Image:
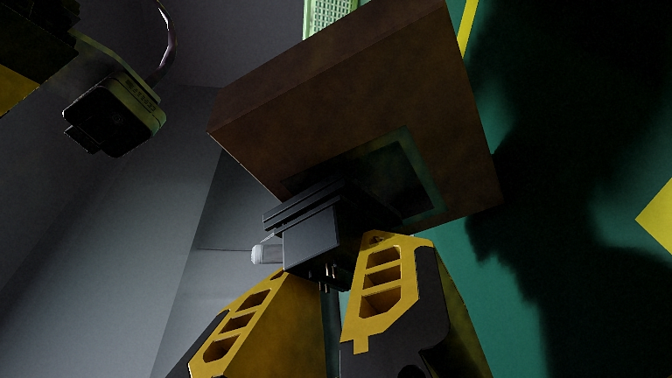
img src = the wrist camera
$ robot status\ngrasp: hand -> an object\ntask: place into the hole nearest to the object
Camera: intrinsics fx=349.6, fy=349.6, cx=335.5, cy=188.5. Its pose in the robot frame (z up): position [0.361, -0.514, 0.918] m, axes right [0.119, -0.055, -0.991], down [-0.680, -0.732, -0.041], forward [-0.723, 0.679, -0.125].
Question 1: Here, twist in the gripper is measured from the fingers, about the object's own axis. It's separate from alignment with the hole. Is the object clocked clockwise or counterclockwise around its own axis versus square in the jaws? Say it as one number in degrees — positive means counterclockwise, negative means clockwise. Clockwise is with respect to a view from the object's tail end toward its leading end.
10

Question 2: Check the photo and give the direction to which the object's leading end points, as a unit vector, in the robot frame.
[0.10, 0.99, 0.06]

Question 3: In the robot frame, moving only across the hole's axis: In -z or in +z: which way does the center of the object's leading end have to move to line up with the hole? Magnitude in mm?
-z, 15.2 mm

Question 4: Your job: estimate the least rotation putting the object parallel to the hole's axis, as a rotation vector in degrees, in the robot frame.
[-4, 0, 6]

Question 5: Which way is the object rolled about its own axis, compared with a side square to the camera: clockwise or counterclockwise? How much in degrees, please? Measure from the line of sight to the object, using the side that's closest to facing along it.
counterclockwise, 35°

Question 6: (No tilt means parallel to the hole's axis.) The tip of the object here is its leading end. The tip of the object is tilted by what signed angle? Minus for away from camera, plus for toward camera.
+7°

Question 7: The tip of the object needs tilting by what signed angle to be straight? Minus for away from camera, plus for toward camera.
-7°

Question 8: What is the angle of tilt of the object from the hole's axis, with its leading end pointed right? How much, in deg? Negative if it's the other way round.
-2

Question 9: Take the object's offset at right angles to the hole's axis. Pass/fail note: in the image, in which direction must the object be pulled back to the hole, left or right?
Right

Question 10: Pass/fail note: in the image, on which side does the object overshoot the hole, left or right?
Left

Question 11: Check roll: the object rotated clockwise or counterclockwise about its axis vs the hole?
counterclockwise

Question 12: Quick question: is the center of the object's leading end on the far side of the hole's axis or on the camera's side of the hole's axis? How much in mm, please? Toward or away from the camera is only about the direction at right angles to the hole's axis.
far side, 3.8 mm

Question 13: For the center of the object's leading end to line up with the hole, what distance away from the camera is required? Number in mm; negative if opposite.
-3.8

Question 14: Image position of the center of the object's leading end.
(334, 213)

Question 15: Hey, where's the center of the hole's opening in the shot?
(369, 196)

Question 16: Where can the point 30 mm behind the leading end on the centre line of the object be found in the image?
(342, 277)

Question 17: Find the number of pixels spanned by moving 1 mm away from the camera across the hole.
1.5

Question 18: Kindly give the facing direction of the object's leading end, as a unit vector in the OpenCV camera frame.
[-0.11, -0.80, 0.59]

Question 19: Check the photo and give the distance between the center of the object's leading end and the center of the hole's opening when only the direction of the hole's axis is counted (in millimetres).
3.9 mm

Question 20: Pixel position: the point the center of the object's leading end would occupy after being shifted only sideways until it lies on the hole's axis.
(370, 203)

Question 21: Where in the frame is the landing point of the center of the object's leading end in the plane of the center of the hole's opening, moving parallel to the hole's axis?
(333, 206)

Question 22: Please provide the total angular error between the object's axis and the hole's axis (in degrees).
7°
